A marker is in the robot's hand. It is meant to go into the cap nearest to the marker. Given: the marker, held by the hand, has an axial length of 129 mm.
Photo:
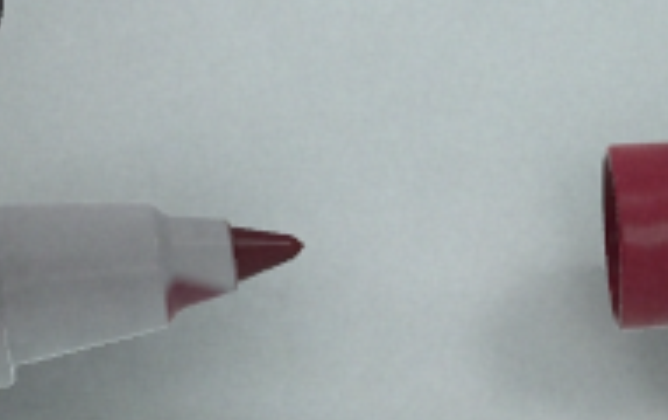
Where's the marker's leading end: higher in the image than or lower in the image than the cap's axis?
higher

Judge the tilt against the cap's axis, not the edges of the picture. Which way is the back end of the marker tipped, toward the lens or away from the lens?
Toward the lens

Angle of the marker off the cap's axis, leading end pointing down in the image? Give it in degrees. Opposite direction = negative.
-4

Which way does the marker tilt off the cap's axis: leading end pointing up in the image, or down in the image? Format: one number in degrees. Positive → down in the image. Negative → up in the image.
-4

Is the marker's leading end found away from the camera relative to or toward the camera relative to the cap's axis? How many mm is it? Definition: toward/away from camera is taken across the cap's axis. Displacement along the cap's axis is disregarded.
Unclear from this view: probably between 15.0 mm toward and 0.0 mm. I'd look again from closer, or from another side.
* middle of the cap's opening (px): (611, 238)
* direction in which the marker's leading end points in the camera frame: [0.98, -0.14, 0.14]
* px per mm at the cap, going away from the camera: 1.0
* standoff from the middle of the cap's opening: 25.5 mm
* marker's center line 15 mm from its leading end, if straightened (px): (123, 256)
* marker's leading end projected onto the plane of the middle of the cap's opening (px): (612, 225)
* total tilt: 6°
